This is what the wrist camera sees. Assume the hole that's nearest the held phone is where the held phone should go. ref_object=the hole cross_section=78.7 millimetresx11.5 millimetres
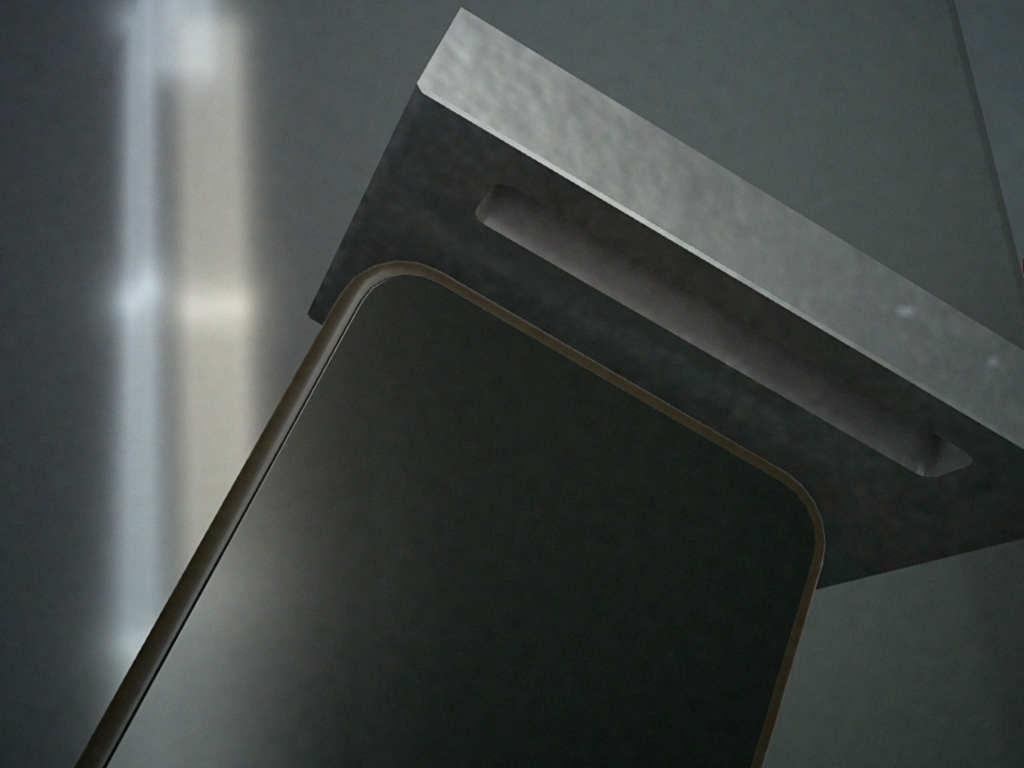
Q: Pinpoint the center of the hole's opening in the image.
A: (728,339)
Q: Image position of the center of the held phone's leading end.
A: (609,381)
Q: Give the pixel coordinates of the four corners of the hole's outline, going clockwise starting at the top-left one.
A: (497,177), (981,461), (927,480), (471,216)
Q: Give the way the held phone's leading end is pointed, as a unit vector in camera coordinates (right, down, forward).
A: [0.38, -0.82, 0.42]
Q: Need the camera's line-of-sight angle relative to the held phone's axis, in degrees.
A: 63 degrees
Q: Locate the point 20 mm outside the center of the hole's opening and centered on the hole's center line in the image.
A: (683,462)
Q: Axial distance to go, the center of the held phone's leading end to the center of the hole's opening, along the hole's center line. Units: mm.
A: 10 mm
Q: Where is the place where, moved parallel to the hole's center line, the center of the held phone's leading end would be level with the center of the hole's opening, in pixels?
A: (632,324)
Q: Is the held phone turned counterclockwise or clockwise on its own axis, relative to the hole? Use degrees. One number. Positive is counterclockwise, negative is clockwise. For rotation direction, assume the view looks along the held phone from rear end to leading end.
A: -1
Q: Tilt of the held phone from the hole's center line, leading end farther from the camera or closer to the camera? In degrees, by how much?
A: 0 degrees
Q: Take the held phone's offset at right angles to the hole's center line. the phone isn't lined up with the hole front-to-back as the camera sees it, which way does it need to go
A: forward, toward the camera
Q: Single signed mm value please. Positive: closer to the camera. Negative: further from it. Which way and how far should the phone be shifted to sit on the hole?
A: 5
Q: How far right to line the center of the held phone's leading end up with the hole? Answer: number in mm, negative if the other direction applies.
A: 13
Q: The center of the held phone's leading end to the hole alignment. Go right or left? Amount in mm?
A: right, 13 mm
